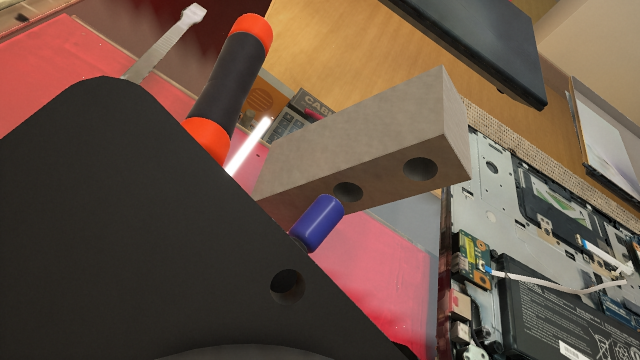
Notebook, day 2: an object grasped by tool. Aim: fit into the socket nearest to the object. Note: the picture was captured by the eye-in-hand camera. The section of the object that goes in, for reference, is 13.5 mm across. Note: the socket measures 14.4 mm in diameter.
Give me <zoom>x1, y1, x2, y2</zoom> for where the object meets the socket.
<zoom>280, 100, 420, 240</zoom>
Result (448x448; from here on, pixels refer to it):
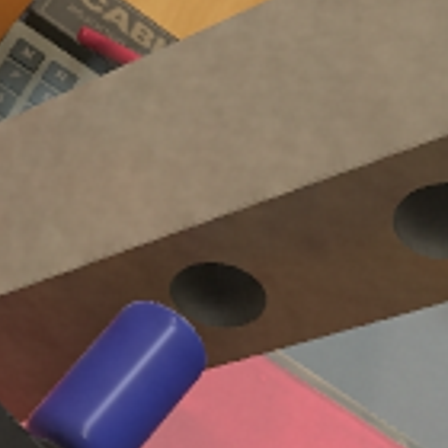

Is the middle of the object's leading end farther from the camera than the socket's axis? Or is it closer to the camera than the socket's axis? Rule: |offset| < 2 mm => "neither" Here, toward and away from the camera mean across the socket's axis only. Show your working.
Leading end at (169, 333), socket at (218, 295)
Gap along the axis ≈ 16.4 mm
Pushed straight in, it lands at (188, 243)
Its miss has a component of 45.2 px closer to the camera
Scale that way ≈ 4.59 px/mm
Offset = 45.2 / 4.59 = 9.8 mm
Answer: Closer

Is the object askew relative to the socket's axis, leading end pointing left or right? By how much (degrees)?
24° right

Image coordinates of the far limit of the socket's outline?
(211, 326)

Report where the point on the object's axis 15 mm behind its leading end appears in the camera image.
(103, 412)

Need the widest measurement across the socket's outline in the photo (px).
99

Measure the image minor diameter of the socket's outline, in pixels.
63

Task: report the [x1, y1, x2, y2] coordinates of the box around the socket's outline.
[169, 262, 266, 327]

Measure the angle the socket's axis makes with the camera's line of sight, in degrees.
50

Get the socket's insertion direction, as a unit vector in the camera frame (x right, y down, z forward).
[0.19, -0.73, 0.66]

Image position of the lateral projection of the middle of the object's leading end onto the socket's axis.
(201, 384)
